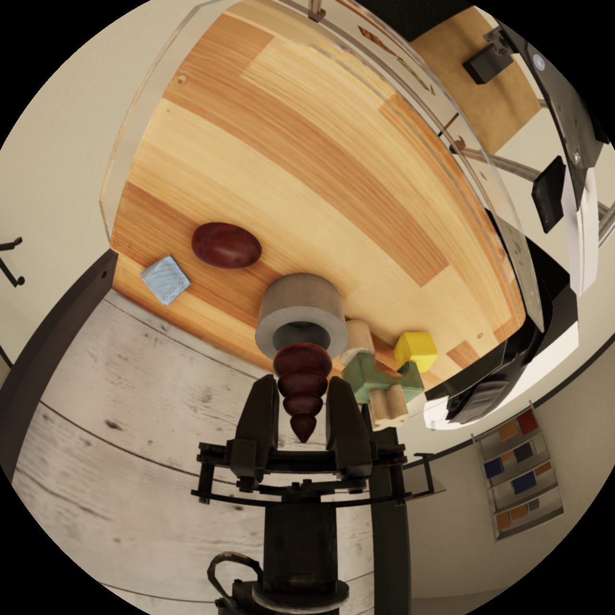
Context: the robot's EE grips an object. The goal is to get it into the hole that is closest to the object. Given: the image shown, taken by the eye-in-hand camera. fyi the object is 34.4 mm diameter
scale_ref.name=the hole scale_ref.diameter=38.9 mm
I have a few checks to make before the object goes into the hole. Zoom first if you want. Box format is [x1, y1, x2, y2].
[190, 280, 400, 490]
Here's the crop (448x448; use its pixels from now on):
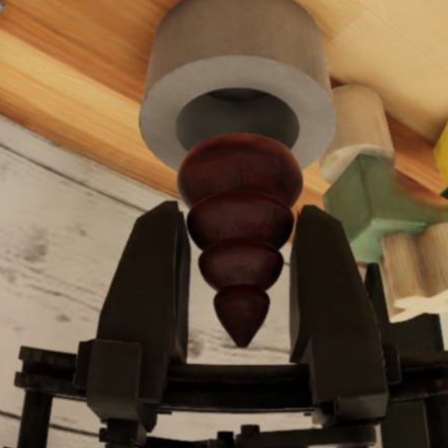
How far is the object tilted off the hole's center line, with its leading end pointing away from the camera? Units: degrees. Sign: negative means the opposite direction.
-3.9
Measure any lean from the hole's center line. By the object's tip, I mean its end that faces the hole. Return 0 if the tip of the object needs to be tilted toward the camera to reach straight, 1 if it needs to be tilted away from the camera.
1
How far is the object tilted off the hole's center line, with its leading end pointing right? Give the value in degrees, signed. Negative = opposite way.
-0.8
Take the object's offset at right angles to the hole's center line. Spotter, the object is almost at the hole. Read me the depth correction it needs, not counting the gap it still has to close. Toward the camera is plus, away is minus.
-7.3 mm
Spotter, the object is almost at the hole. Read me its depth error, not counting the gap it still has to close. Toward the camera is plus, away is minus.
+7.3 mm
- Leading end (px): (239, 161)
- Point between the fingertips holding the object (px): (239, 226)
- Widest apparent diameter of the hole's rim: 124 px
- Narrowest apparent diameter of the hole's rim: 81 px
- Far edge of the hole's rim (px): (237, 168)
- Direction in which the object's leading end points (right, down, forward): [-0.02, -0.71, 0.70]
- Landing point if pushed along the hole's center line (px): (239, 116)
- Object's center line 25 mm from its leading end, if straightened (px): (239, 239)
